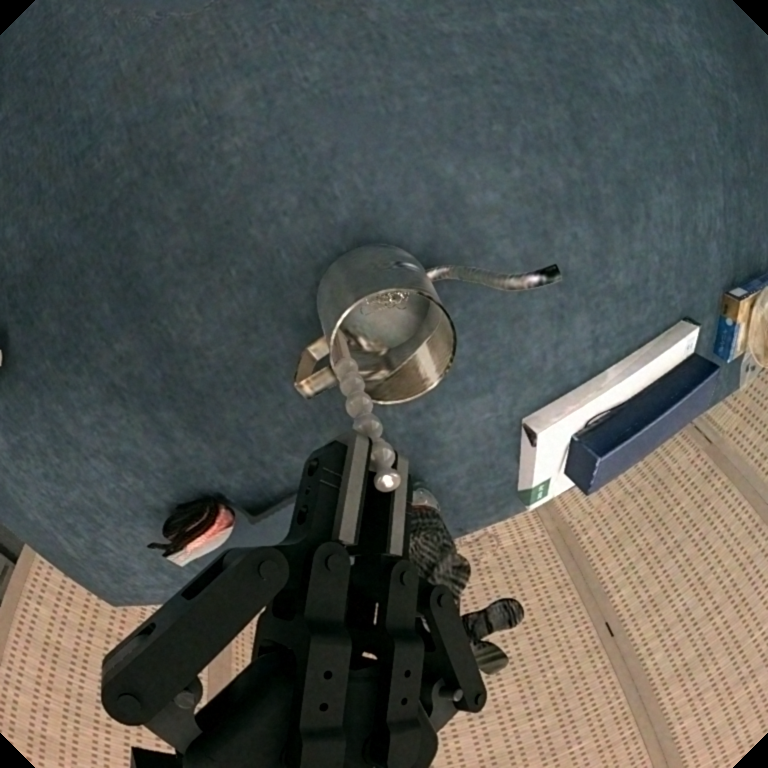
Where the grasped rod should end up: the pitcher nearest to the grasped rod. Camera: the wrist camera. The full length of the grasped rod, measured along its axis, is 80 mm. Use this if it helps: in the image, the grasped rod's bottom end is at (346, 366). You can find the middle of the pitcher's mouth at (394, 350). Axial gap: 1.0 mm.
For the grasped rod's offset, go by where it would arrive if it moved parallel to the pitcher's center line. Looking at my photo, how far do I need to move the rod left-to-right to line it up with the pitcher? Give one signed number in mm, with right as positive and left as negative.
+24.9 mm
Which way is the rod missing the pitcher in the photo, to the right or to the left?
It's missing it to the left.
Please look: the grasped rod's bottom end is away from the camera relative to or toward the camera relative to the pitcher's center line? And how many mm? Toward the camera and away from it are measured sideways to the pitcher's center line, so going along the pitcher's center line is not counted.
Away, 1.6 mm
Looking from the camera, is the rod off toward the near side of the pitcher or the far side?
Far side
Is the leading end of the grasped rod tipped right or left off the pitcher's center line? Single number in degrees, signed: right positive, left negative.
-6
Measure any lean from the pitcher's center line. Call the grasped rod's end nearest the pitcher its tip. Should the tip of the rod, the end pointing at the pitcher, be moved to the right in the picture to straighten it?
Yes
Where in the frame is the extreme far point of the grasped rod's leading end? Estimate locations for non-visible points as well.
(348, 375)
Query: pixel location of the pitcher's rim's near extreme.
(382, 292)
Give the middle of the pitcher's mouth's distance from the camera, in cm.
17.4 cm
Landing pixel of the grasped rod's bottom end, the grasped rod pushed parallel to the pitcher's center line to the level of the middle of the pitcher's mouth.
(345, 365)
